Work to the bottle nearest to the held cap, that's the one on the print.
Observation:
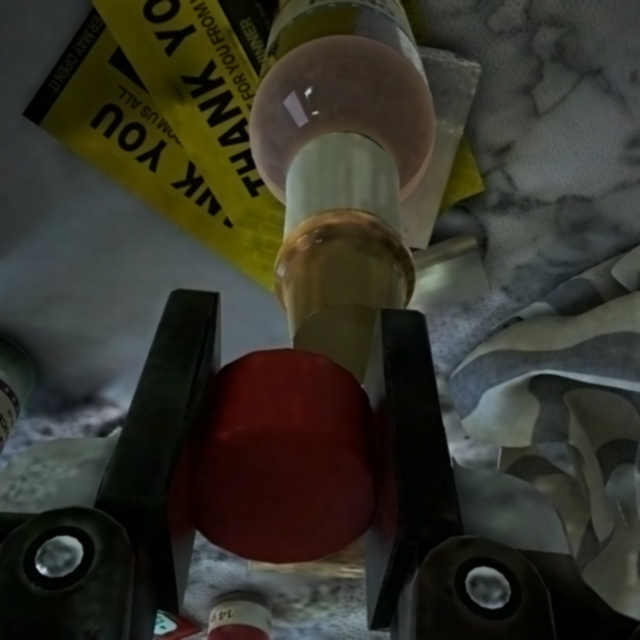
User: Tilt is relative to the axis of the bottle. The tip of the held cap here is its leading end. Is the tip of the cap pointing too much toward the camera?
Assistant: No

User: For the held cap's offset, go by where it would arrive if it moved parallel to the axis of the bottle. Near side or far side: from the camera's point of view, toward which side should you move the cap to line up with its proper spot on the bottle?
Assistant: Far side

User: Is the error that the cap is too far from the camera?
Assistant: No

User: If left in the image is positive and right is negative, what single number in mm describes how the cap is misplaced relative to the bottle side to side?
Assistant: +8.8 mm

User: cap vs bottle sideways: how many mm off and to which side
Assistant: 8.8 mm, left

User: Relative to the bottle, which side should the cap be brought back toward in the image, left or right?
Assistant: Right
